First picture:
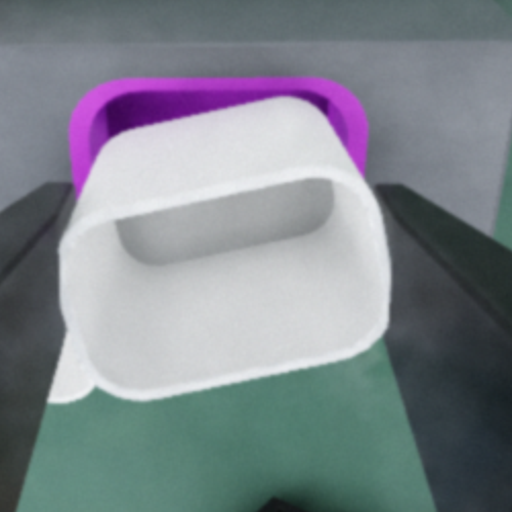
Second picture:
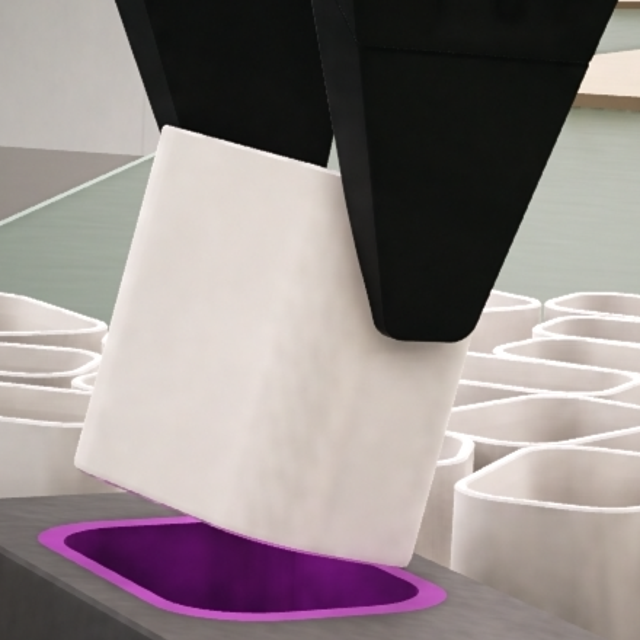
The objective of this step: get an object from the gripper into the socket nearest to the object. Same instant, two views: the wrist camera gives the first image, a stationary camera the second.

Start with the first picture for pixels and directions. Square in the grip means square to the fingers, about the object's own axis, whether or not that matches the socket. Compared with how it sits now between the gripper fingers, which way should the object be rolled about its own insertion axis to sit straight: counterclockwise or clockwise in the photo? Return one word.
clockwise
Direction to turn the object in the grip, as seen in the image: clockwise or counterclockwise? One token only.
clockwise
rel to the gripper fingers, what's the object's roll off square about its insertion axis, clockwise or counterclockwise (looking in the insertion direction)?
counterclockwise
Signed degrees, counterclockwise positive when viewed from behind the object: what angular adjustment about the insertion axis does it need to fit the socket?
-12
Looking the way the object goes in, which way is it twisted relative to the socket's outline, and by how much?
Counterclockwise, 12°
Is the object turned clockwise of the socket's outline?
No.
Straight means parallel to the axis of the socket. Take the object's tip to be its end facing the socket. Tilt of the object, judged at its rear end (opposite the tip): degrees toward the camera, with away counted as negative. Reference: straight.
14°
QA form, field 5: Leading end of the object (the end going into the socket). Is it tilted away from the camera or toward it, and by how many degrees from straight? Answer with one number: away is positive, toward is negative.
14°
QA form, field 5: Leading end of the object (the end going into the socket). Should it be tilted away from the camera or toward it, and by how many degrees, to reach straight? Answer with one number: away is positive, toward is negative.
-14°
